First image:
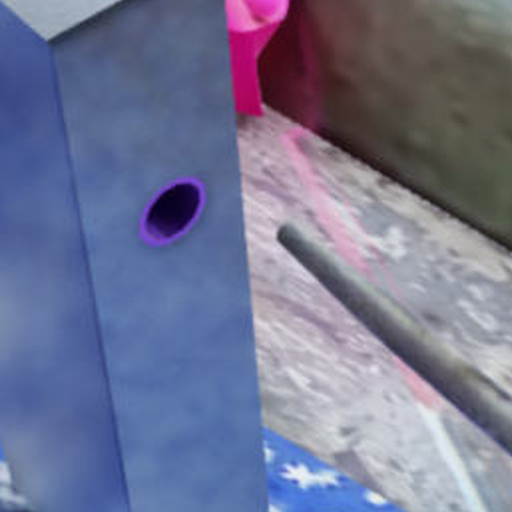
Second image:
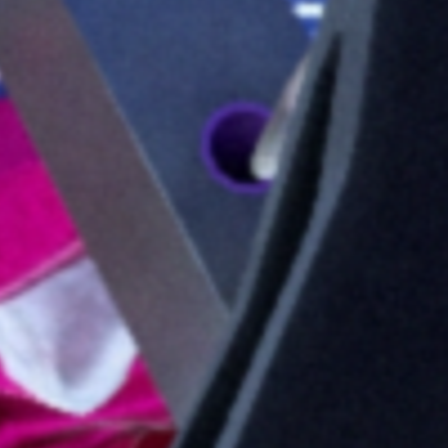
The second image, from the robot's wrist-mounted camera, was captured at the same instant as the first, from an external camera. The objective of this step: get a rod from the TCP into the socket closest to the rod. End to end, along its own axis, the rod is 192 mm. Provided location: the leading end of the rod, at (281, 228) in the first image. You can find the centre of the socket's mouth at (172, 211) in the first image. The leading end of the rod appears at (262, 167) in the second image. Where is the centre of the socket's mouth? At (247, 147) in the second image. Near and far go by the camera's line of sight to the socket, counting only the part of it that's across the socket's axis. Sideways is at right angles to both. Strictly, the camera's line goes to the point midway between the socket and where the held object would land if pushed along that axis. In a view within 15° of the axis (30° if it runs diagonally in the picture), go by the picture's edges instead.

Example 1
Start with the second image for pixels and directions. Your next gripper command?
Move the rod 1.7 mm to the right and 7.1 mm toward the top of the picture. Then push it straight in.
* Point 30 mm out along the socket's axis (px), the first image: (343, 366)
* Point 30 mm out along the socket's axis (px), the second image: (316, 37)
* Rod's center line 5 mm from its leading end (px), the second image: (274, 150)
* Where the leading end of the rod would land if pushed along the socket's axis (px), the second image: (232, 213)
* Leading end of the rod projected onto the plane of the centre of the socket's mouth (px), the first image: (201, 159)
